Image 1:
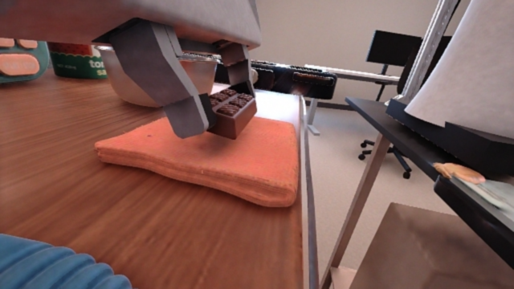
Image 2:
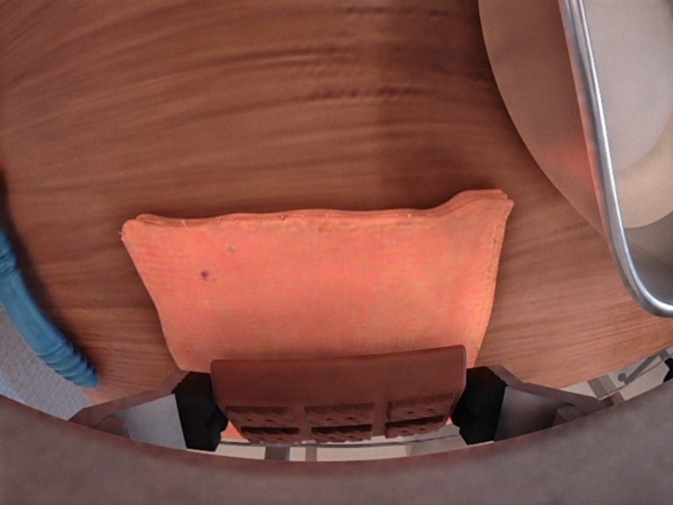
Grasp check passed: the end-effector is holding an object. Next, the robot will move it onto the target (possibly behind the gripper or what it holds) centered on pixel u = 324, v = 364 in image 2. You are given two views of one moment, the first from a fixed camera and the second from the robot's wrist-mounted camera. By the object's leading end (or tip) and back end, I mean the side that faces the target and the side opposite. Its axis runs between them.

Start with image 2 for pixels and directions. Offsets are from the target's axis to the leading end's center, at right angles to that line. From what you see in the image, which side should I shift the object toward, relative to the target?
The left
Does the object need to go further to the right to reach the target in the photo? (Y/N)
N
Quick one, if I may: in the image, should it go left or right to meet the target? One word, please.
left
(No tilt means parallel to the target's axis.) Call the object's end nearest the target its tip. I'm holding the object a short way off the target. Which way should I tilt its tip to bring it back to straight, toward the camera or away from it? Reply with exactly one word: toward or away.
away
